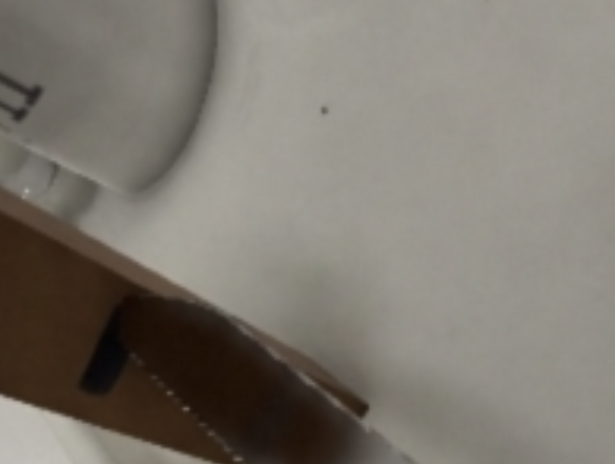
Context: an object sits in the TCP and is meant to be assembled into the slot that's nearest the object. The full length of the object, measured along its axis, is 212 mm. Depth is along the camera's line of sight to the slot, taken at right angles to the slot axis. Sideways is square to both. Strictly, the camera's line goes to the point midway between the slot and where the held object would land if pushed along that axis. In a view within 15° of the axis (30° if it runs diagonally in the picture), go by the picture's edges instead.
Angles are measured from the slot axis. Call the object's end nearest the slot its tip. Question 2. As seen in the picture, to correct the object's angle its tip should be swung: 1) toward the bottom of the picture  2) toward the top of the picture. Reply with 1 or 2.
2
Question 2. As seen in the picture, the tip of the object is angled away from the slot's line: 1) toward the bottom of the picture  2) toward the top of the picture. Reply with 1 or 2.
1
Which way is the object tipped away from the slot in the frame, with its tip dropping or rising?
dropping
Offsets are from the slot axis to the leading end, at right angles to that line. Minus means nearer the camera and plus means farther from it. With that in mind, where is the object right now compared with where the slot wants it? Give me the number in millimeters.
-6 mm
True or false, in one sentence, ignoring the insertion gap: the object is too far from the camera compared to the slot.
False, it is not too far from the camera.
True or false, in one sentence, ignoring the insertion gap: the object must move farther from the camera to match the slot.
True, it must move farther from the camera.
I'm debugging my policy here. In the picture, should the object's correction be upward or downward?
Downward
